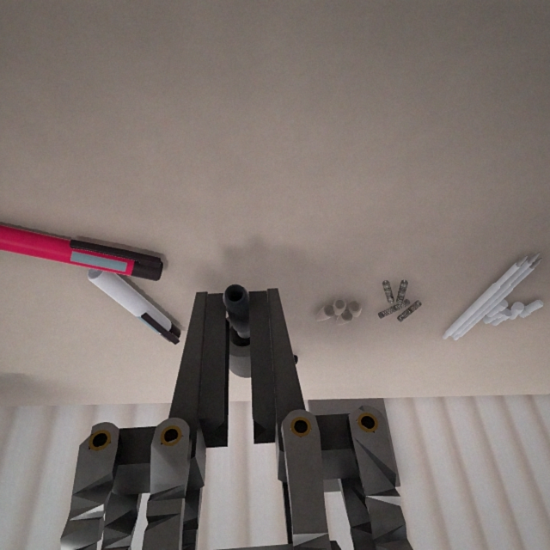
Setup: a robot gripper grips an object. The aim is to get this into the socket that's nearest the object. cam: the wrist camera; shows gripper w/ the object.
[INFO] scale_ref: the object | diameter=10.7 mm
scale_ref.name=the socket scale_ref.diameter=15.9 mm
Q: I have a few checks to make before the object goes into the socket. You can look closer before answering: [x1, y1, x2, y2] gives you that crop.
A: [170, 270, 330, 430]
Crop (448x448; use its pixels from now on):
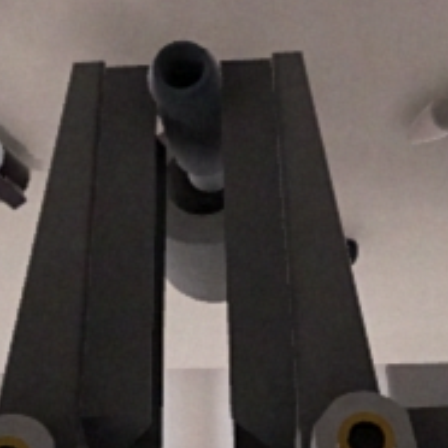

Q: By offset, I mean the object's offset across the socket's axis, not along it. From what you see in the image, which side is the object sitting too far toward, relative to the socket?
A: The right

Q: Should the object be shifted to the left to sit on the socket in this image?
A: Yes

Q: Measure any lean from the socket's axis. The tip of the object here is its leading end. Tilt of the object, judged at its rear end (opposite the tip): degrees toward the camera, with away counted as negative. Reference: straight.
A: 9°

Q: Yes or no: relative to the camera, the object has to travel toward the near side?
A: No

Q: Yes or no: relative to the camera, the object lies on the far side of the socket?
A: No
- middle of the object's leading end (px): (210, 169)
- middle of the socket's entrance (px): (204, 177)
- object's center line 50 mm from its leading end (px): (182, 68)
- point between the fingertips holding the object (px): (192, 122)
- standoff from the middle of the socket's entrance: 22.2 mm
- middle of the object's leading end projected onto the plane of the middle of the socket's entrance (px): (221, 219)
